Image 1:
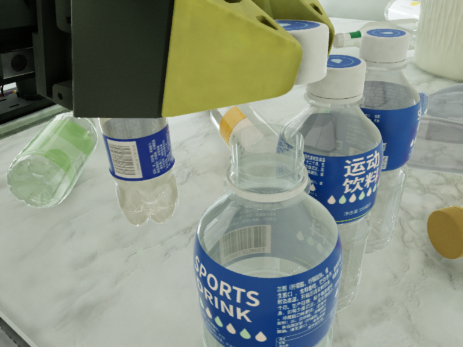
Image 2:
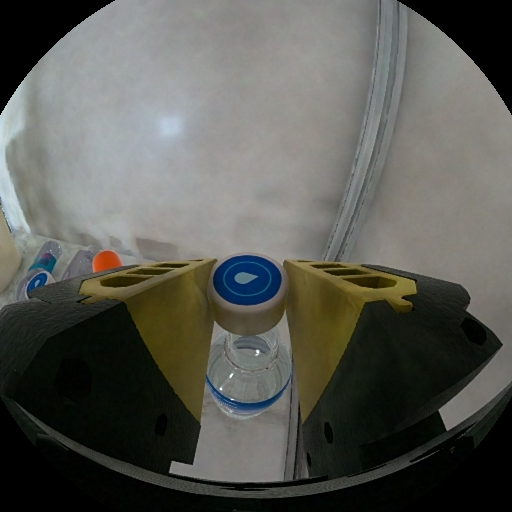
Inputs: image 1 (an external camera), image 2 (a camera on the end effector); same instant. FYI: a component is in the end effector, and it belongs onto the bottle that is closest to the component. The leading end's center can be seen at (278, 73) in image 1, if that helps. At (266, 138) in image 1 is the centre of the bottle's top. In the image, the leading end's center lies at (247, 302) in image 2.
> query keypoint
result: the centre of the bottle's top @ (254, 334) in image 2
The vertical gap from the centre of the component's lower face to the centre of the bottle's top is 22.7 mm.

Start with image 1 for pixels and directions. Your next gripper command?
Swing the component's top 4° nearer to the camera, pivoting on its leading end. Move the component 4 mm to the left and 3 mm nearer to the camera. Then push it straight on.
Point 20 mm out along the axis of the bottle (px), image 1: (266, 84)
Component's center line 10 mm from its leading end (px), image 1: (279, 42)
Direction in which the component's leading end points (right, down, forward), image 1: [0.02, 0.88, 0.47]
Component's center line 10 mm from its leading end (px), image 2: (247, 287)
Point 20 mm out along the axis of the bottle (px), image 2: (258, 311)
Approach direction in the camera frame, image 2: [-0.10, 0.77, 0.63]
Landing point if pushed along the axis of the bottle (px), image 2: (244, 329)
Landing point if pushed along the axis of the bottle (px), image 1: (277, 134)
